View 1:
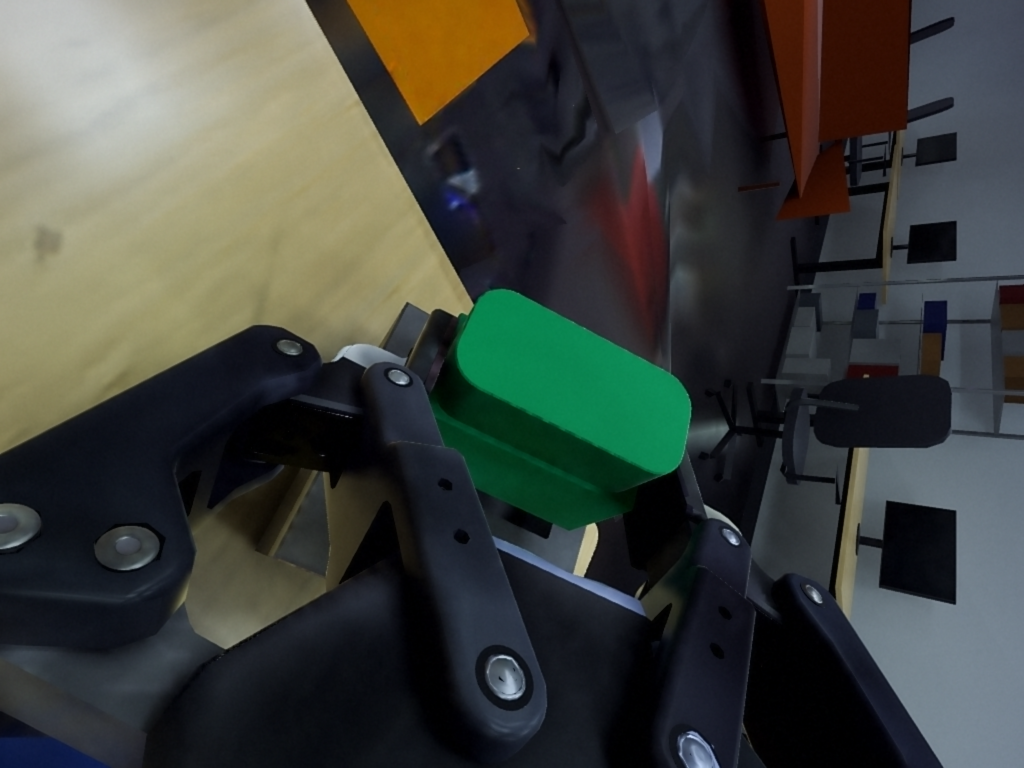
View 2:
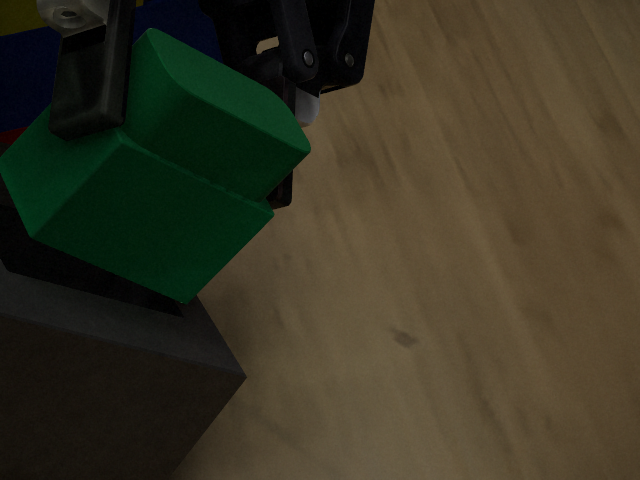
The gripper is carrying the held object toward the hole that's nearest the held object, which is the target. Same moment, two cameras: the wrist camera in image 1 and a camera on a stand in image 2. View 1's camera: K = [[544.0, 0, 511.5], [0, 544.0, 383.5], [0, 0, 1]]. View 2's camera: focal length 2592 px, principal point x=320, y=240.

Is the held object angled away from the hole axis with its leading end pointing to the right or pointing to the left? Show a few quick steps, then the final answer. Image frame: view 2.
Leading end at x=92, y=234
50 mm back along its center line: x=211, y=111
If it were straight, that would be at x=192, y=98
The difference has a component of 23.2 px to the right
At about 3.68 px/mm, that's 23.2 / 3.68 = 6.3 mm
Its back end leans asin(6.3 / 50) = 7° that way, so its leading end points to the left
Answer: left
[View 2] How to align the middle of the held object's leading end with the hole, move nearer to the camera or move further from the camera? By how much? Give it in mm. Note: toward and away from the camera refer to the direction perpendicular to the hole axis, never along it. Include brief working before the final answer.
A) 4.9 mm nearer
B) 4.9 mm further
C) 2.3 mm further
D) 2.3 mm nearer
View 2: leading end at x=92, y=234, hole at x=76, y=257
View 1: leading end at x=499, y=448, hole at x=482, y=455
Let g be the gap along the axis, d the offset away from view 2's camera, and s the offset to the right in view 2
s ≈ -0.1 mm
In view 2 it looks 7.6 mm out along the axis: 0.91 g + 0.41 d = 7.6
In view 1 it looks 5.9 mm out along the axis: 0.41 g - 0.91 d - 0.02 s = 5.9
Solving: g = 9.4 mm, d = -2.3 mm
Answer: C
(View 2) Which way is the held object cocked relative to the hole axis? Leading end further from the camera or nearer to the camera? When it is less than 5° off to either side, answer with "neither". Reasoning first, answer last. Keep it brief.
Leading end at x=92, y=234
50 mm back along its center line: x=211, y=111
If it were straight, that would be at x=192, y=98
The difference has a component of 1.8 px further from the camera
At about 1.24 px/mm, that's 1.8 / 1.24 = 1.5 mm
Its back end leans asin(1.5 / 50) = 2° that way, so its leading end points nearer to the camera
Answer: neither
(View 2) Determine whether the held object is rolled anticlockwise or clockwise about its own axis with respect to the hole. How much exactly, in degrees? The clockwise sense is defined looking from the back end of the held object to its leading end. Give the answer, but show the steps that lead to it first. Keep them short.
Across its leading end, its midline runs from x=11, y=199 to x=168, y=268
Matched to the hole, that would run from x=12, y=200 to x=168, y=267
So it's rolled about 1° clockwise
Answer: clockwise, 1°
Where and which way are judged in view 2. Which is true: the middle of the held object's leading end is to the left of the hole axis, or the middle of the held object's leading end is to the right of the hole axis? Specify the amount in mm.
left, 0.1 mm
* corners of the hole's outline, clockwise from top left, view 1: x=416, y=369, x=574, y=452, x=547, y=540, x=373, y=458
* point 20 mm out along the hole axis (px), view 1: x=507, y=445
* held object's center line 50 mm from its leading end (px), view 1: x=566, y=392
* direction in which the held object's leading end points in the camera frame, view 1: [-0.34, 0.38, 0.86]
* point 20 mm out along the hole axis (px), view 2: x=115, y=204
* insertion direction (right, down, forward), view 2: [-0.57, 0.74, 0.35]
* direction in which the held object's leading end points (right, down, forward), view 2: [-0.67, 0.67, 0.31]
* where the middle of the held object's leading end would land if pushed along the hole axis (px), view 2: x=74, y=259
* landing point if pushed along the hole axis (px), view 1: x=488, y=453
